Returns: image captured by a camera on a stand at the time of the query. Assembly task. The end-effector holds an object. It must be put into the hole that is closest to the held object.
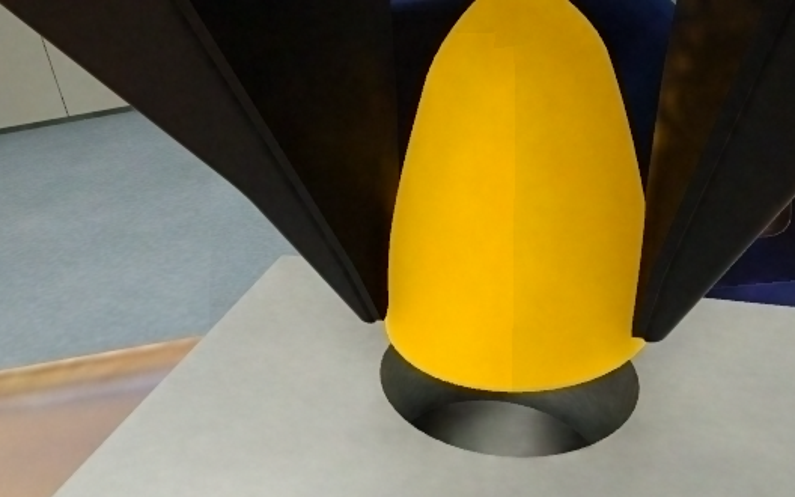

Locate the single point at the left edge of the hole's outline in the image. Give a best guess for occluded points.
x=382, y=358

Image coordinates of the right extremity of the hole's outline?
x=639, y=381

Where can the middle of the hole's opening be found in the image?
x=501, y=369

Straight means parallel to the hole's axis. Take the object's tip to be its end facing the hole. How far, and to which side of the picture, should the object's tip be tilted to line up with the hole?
4° to the left

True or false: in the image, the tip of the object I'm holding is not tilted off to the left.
True

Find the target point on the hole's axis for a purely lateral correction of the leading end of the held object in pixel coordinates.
x=506, y=314

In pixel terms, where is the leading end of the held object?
x=510, y=314

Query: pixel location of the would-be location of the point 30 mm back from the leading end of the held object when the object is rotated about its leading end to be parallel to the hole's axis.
x=533, y=72

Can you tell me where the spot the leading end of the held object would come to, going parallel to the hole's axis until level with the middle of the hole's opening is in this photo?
x=505, y=368
